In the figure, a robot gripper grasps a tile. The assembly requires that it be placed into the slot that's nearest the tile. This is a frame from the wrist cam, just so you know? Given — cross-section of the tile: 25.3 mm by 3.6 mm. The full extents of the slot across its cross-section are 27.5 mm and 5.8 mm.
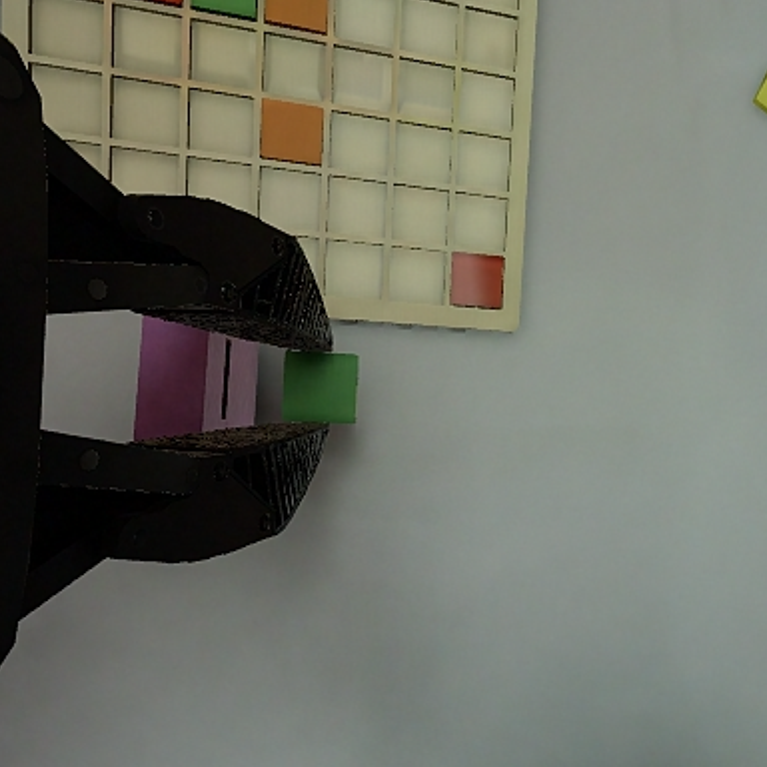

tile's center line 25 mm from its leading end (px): (356, 389)
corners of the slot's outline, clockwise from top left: (226, 341), (230, 343), (225, 416), (221, 416)
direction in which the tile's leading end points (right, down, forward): [-0.99, -0.05, -0.16]
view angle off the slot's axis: 75°
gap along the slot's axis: 22 mm
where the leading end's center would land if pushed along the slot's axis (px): (216, 382)
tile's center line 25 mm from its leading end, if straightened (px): (356, 388)

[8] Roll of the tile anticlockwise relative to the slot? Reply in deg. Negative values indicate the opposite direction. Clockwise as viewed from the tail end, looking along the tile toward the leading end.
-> +5

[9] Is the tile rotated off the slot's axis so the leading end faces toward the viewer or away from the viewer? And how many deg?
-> away, 5°

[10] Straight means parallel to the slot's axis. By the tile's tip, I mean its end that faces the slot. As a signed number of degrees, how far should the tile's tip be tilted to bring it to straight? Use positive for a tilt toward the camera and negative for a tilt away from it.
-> +5°

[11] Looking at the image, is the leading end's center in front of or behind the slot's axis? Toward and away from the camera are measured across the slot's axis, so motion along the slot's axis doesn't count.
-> in front
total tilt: 5°
